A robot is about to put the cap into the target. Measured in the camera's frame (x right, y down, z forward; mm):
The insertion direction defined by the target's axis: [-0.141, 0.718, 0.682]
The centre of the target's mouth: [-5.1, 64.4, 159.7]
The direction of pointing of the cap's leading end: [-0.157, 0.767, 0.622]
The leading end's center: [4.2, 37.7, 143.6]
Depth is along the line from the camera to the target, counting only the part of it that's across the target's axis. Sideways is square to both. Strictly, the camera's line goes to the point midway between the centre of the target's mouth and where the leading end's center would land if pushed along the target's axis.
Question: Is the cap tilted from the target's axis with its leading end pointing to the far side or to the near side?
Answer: near side

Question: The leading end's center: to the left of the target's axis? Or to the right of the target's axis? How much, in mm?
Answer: right, 3.1 mm

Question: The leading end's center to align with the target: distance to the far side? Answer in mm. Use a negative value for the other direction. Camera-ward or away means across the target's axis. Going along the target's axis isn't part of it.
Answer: -7.8
